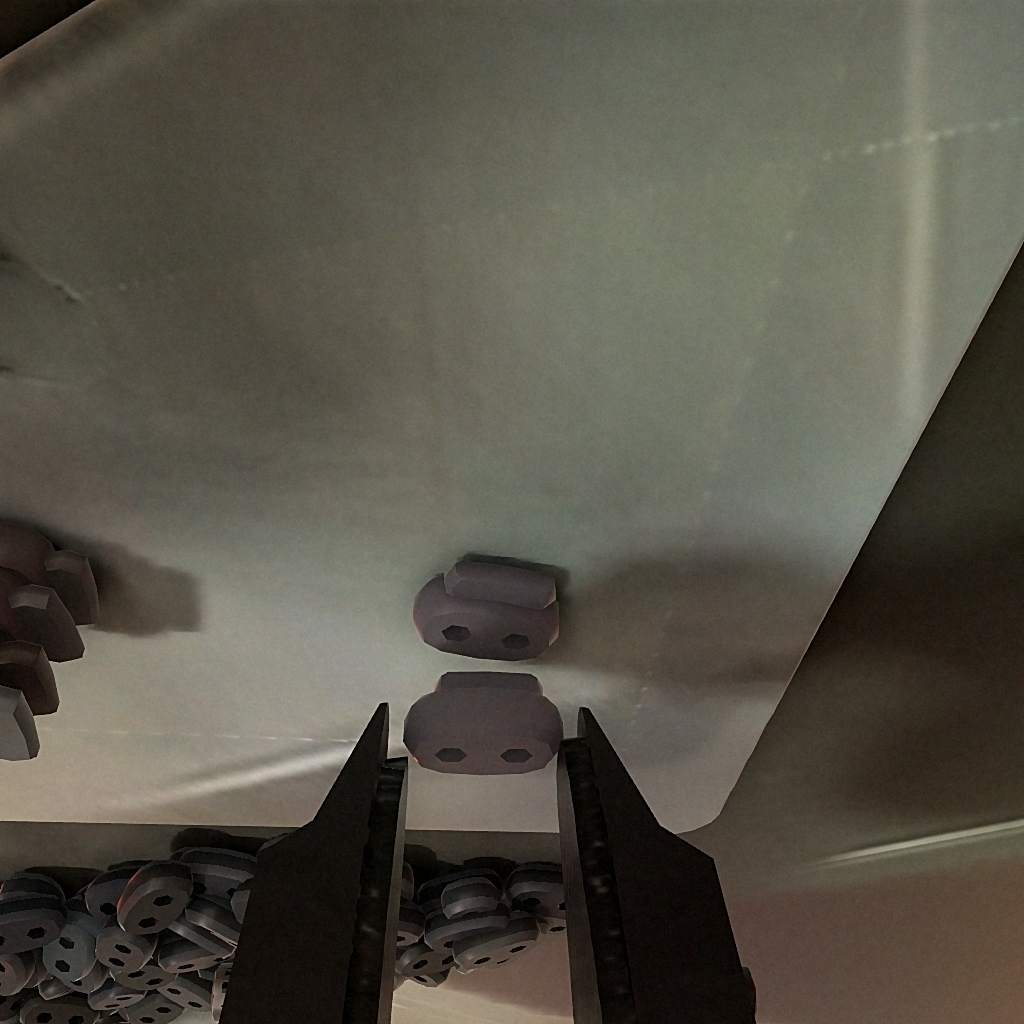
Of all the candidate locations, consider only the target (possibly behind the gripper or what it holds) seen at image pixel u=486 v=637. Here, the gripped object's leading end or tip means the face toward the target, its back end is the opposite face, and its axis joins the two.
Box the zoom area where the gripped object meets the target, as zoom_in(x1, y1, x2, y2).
zoom_in(340, 570, 590, 820)
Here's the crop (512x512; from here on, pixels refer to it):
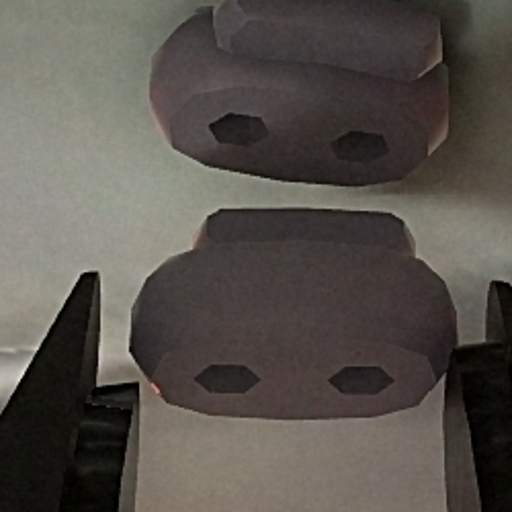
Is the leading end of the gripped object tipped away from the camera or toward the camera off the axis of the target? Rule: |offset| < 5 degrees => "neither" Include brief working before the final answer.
Leading end at (294, 285)
10 mm back along its center line: (294, 418)
If it were straight, that would be at (292, 419)
The difference has a component of 1.0 px toward the camera
At about 6.62 px/mm, that's 1.0 / 6.62 = 0.2 mm
Its back end leans asin(0.2 / 10) = 1° that way, so its leading end points away from the camera
So: neither
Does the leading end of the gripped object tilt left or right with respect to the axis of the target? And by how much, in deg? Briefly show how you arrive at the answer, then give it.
Leading end at (294, 285)
10 mm back along its center line: (294, 418)
If it were straight, that would be at (292, 419)
The difference has a component of 1.4 px right
At about 15.07 px/mm, that's 1.4 / 15.07 = 0.1 mm
Its back end leans asin(0.1 / 10) = 1° that way, so its leading end points left
So: left, 1 degree
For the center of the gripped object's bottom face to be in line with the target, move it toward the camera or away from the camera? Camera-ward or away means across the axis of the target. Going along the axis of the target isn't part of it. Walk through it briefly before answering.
Leading end at (294, 285), target at (299, 138)
Gap along the axis ≈ 10.8 mm
Pushed straight on, it lands at (296, 152)
Its miss has a component of 14.9 px away from the camera
Scale that way ≈ 7.47 px/mm
Offset = 14.9 / 7.47 = 2.0 mm
So: toward
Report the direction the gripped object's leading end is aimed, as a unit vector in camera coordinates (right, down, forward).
[-0.01, -0.76, 0.65]
